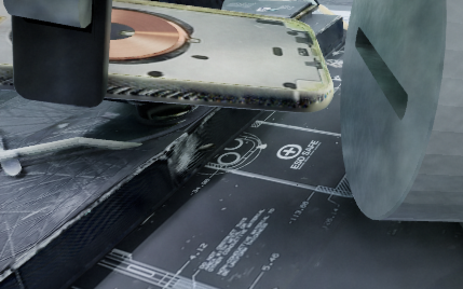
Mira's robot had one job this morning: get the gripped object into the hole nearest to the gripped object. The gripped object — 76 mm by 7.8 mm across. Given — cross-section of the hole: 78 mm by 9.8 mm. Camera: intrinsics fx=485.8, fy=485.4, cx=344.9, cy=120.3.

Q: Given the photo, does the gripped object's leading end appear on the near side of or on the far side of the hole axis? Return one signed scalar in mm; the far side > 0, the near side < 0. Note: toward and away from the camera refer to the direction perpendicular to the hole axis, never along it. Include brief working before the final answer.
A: Leading end at [322, 60], hole at [376, 66]
Gap along the axis ≈ 22.4 mm
Pushed straight in, it lands at [378, 66]
Its miss has a component of 1.4 px to the near side
Scale that way ≈ 0.76 px/mm
Offset = 1.4 / 0.76 = 1.8 mm
=> -1.8
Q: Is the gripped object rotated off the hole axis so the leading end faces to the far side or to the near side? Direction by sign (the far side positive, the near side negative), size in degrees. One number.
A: 0
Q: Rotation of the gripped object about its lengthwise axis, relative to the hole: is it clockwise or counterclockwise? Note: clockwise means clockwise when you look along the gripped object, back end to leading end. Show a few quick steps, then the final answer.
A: Across its leading end, its midline runs from [320, 69] to [324, 52]
Matched to the hole, that would run from [321, 69] to [324, 51]
So it's rolled about 2° clockwise
=> Clockwise
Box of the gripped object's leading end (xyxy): [311, 29, 336, 102]
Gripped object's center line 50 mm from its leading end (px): [185, 46]
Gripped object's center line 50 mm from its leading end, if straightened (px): [185, 46]
